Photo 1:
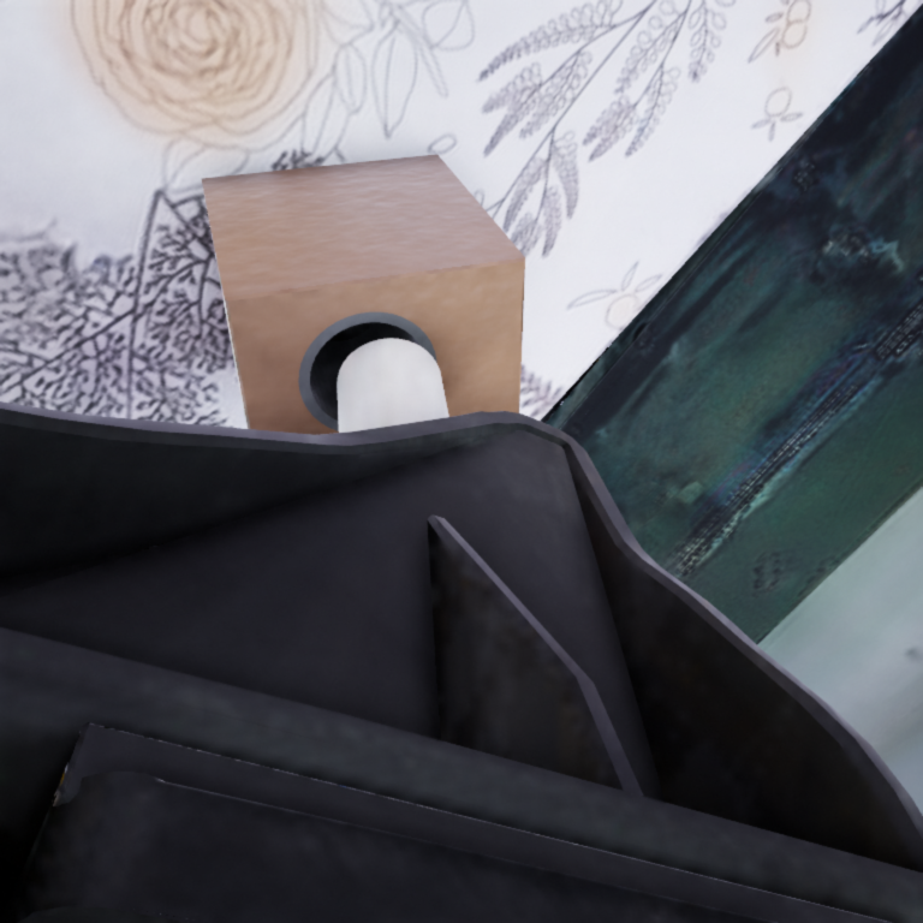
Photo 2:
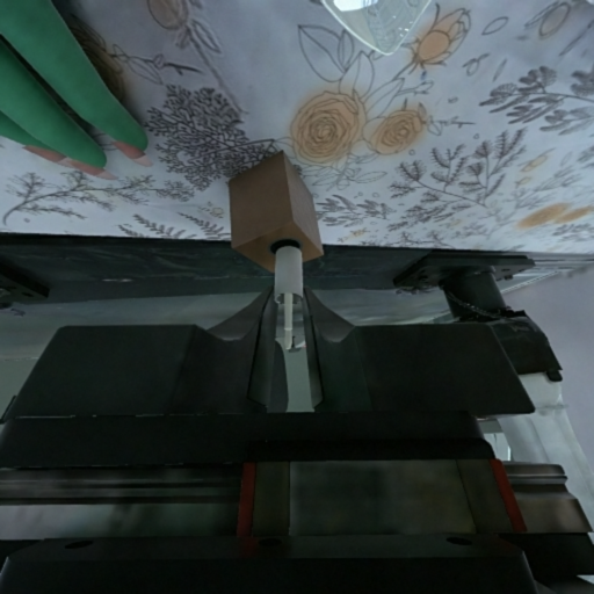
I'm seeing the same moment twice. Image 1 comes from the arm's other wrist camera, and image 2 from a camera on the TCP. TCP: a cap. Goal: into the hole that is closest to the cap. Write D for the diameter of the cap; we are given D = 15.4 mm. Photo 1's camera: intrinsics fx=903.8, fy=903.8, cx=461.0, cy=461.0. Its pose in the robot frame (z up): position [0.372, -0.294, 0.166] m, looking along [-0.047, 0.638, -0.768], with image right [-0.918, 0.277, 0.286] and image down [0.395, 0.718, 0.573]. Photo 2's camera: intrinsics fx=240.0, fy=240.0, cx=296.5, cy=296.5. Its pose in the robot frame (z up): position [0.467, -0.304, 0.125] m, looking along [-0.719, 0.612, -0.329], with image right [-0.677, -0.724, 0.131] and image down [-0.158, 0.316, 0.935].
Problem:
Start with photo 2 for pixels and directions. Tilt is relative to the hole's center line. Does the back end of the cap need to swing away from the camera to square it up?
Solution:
Yes

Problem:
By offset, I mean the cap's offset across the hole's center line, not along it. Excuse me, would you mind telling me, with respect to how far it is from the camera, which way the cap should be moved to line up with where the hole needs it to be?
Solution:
Nearer the camera

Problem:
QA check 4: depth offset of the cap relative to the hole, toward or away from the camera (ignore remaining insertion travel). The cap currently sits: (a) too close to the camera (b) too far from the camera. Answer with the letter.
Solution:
b

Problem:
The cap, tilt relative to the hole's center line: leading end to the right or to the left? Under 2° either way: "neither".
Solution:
Right

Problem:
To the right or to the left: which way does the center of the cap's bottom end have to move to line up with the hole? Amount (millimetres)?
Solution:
1.6 mm left
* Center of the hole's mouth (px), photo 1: (369, 375)
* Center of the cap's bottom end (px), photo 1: (389, 379)
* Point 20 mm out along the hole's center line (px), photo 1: (400, 450)
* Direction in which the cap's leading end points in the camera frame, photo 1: [-0.13, -0.64, 0.76]
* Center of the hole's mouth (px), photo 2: (285, 247)
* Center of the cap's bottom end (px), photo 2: (288, 253)
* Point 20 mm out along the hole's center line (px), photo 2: (289, 278)
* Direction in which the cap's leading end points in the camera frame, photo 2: [-0.01, -0.90, 0.44]
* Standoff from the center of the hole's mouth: 3.1 mm
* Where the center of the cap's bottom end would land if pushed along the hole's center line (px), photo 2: (288, 249)
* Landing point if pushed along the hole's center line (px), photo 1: (384, 369)

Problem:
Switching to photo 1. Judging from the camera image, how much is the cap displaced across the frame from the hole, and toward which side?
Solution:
2.5 mm toward the right

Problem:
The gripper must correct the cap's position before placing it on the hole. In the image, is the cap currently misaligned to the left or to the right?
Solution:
To the right
